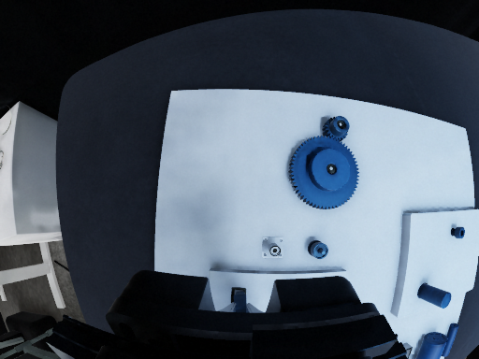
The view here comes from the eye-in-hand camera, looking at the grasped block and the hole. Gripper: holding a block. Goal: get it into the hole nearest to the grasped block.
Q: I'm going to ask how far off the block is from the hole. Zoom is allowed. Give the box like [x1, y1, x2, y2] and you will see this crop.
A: [180, 250, 280, 350]
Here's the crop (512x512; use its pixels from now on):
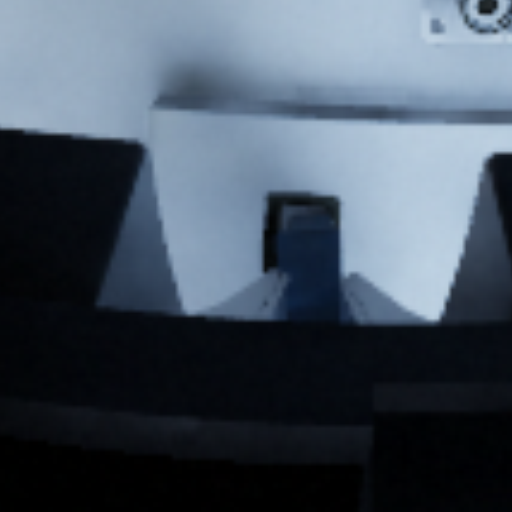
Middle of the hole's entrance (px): (300, 259)
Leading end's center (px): (314, 264)
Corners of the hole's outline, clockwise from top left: (279, 204), (327, 207), (320, 312), (273, 309)
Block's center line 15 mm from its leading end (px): (313, 304)
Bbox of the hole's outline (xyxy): [273, 204, 327, 312]
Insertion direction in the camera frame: [0.04, 0.14, 0.99]
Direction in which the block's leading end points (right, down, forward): [0.02, 0.14, 0.99]
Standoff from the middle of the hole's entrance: 1.0 mm
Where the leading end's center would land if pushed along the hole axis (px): (315, 261)
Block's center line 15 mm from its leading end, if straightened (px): (311, 304)

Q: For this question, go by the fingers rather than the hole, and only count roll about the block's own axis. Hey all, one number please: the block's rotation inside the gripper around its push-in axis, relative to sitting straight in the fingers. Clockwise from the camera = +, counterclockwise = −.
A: -6°

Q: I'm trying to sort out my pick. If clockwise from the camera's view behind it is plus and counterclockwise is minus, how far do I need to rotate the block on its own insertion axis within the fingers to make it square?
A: 6°

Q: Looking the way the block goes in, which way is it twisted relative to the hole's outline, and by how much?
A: Counterclockwise, 7°

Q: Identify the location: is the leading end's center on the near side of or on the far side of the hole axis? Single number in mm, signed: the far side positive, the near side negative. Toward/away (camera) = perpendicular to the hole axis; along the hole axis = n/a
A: 0.1
